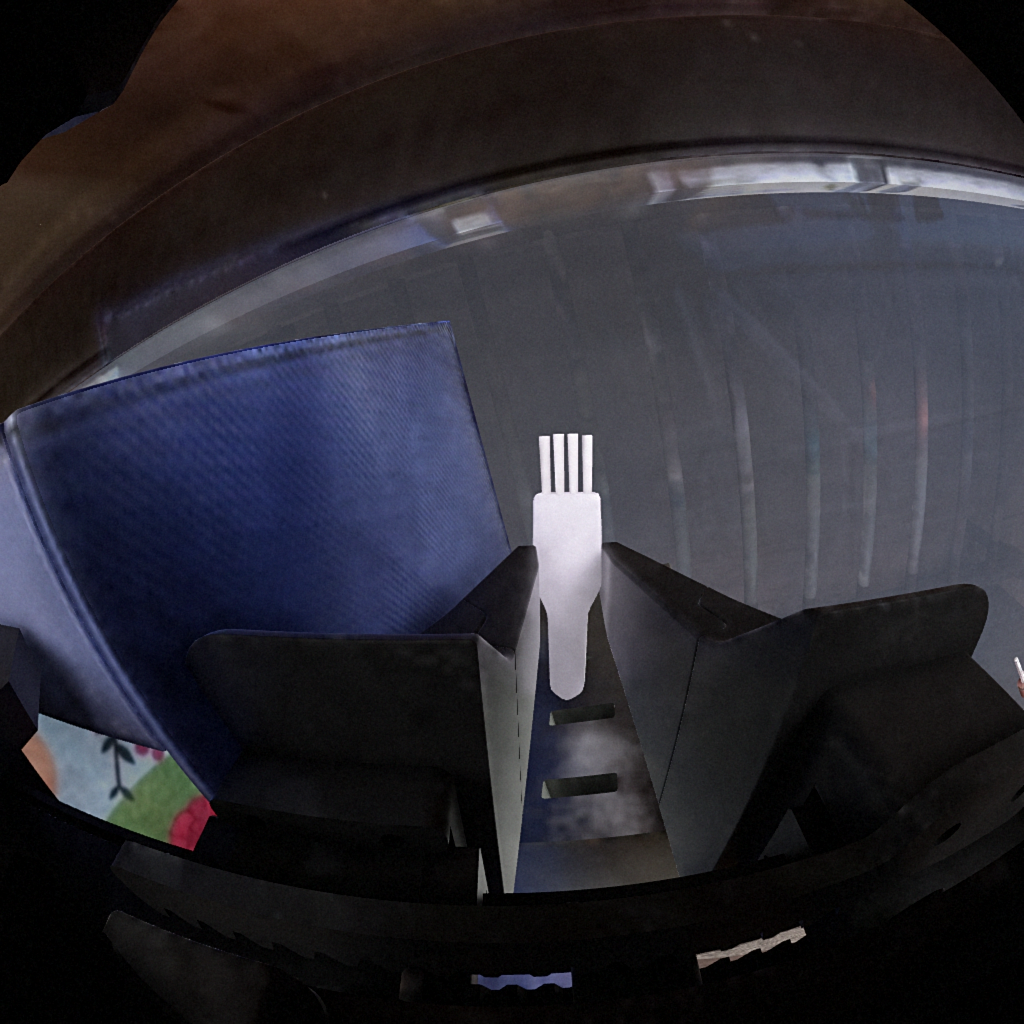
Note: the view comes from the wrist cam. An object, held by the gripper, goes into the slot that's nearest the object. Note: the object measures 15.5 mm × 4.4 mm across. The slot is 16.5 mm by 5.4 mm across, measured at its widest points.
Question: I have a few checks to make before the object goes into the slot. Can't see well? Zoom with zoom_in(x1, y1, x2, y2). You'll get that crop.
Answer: zoom_in(410, 520, 720, 830)
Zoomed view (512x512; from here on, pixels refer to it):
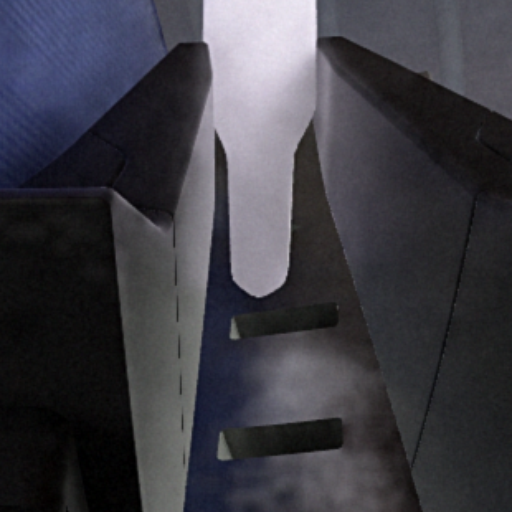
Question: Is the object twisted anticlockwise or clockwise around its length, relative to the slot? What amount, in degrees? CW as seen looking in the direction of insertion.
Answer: Clockwise, 2 degrees
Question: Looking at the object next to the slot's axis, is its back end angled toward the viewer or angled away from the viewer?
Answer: Away
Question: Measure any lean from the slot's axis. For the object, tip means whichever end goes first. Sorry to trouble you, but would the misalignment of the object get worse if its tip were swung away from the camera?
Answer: No
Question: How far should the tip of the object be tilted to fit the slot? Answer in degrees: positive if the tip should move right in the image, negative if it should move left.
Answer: +14°
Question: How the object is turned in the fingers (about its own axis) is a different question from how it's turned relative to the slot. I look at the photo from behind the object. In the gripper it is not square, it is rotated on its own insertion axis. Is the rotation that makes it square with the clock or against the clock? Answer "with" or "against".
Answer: against
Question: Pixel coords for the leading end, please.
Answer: [259, 291]
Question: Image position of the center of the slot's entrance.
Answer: [284, 320]
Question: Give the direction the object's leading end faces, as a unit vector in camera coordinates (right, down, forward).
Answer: [0.03, 0.99, 0.14]
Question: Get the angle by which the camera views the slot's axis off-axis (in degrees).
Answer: 46 degrees
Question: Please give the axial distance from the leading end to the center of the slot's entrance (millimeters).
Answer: 6.7 mm
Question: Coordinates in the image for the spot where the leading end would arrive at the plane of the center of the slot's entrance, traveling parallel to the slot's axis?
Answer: [268, 322]
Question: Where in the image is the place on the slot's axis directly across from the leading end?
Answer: [276, 289]
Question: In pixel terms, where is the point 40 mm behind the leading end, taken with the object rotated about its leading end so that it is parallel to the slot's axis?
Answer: [194, 56]
